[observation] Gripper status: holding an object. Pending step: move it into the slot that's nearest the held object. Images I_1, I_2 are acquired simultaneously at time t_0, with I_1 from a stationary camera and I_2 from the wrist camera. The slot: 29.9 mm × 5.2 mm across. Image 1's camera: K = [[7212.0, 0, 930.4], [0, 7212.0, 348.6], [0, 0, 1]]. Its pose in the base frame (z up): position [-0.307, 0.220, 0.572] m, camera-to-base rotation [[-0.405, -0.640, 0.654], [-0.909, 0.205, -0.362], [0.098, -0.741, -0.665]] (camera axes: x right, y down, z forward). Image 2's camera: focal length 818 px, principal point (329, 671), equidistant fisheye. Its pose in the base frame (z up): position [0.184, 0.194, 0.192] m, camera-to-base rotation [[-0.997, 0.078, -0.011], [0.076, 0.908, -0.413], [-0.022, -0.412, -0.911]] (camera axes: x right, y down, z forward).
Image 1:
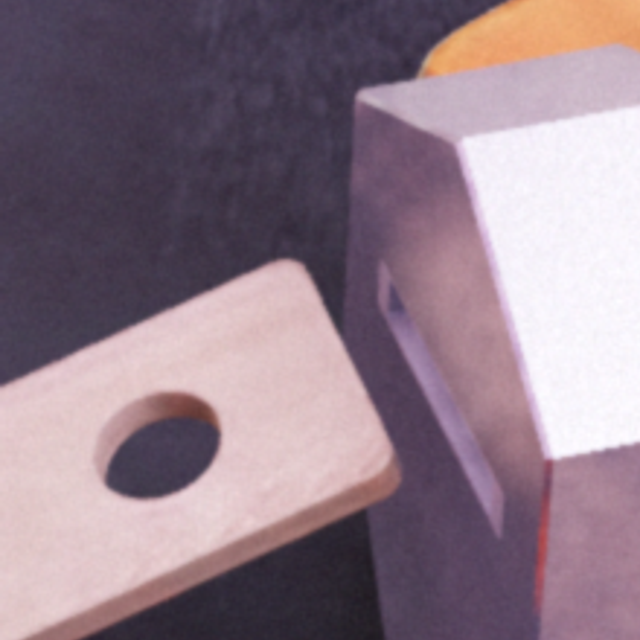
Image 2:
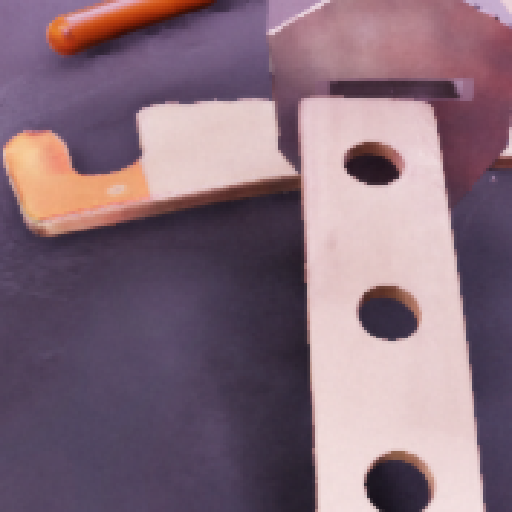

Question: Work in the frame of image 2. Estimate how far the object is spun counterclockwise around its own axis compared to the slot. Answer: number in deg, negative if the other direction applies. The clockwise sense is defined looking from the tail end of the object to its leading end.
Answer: -5

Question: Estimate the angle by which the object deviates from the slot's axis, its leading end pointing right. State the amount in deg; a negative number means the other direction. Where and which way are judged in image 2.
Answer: 4

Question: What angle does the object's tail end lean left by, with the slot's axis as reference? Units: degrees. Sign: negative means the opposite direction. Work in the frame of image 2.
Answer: 4

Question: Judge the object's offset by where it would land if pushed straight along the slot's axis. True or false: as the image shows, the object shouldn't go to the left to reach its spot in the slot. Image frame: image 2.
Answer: True

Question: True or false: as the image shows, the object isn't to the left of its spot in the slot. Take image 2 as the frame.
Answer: False

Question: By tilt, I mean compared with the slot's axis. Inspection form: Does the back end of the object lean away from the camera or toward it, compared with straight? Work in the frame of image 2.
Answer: The back end leans 19° away from the camera.

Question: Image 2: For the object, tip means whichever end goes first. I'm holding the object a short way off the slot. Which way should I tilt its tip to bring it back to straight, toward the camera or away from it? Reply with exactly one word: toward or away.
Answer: away
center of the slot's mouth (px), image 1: (439, 397)
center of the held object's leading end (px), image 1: (354, 367)
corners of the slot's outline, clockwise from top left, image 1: (389, 278), (493, 478), (490, 519), (387, 318)
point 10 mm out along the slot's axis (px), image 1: (339, 416)
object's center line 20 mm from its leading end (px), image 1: (163, 456)
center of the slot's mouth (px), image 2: (395, 89)
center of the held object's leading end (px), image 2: (365, 104)
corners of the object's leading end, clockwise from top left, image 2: (300, 96), (430, 100), (427, 114), (299, 110)
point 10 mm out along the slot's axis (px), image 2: (400, 107)
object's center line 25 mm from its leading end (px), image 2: (373, 186)
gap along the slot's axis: 6 mm
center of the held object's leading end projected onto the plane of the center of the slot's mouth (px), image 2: (363, 93)
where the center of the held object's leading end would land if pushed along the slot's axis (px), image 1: (414, 355)
